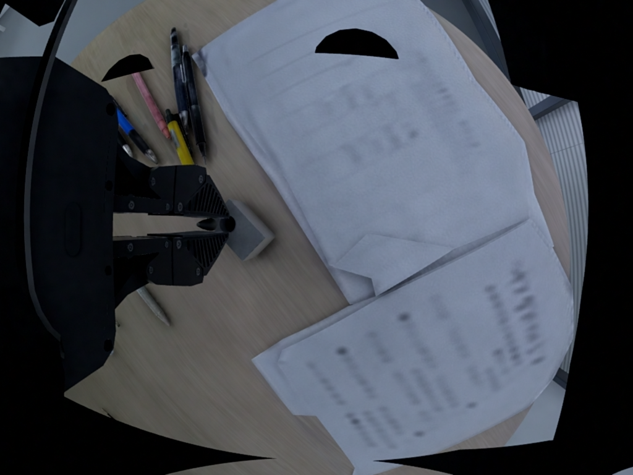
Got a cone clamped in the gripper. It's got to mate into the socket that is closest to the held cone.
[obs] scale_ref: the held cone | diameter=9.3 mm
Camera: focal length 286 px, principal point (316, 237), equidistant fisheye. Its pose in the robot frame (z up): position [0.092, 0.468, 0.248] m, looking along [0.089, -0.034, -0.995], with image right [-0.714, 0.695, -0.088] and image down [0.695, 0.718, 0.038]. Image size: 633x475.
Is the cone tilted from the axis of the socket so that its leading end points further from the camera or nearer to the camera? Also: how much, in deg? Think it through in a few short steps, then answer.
If it were straight, the cone would be seen about 26° from end-on
It's seen about 29° from end-on
Its tail end leans 29 - 26 = 3° further from the camera, so its leading end points nearer to the camera
Answer: Nearer, 3 degrees
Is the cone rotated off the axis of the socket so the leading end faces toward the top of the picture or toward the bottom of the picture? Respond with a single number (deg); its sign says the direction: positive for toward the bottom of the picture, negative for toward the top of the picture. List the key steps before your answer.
Leading end at (211, 224)
20 mm back along its center line: (197, 224)
If it were straight, that would be at (198, 224)
The difference has a component of 0.1 px toward the top of the picture
At about 1.47 px/mm, that's 0.1 / 1.47 = 0.1 mm
Its tail end leans asin(0.1 / 20) = 0° that way
Answer: 0
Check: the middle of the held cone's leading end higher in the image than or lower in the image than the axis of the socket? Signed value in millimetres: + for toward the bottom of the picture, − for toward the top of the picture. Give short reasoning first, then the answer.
Leading end at (211, 224), socket at (227, 224)
Gap along the axis ≈ 15.9 mm
Pushed straight in, it lands at (220, 224)
Its miss has a component of 0.8 px toward the bottom of the picture
Scale that way ≈ 1.26 px/mm
Offset = 0.8 / 1.26 = 0.6 mm
Answer: +0.6
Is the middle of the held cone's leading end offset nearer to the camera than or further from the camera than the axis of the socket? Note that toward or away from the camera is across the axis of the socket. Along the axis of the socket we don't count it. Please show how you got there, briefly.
Leading end at (211, 224), socket at (227, 224)
Gap along the axis ≈ 15.9 mm
Pushed straight in, it lands at (220, 224)
Its miss has a component of 7.3 px further from the camera
Scale that way ≈ 1.14 px/mm
Offset = 7.3 / 1.14 = 6.4 mm
Answer: Further
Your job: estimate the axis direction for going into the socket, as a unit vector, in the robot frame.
[0.00, 0.00, -1.00]
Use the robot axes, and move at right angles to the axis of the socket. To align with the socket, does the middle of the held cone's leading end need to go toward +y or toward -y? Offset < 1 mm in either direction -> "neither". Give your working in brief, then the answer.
Move toward the bottom of the picture ≈ -0.6 mm, along [0.71, 0.70, 0.00]
Move further from the camera ≈ -6.4 mm, along [0.70, -0.71, 0.00]
y: -0.6 × 0.7 + -6.4 × -0.71 = 4.1 mm
Answer: +y
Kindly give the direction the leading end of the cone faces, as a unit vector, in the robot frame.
[-0.03, 0.04, -1.00]
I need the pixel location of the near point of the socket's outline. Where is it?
(235, 224)
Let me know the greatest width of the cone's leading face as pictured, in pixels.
13 px
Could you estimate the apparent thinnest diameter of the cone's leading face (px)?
11 px
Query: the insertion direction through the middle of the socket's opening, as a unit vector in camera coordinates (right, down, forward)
[0.09, -0.04, 1.00]
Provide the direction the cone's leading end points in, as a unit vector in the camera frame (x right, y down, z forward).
[0.14, -0.03, 0.99]
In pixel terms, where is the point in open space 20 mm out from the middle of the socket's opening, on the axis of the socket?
(216, 223)
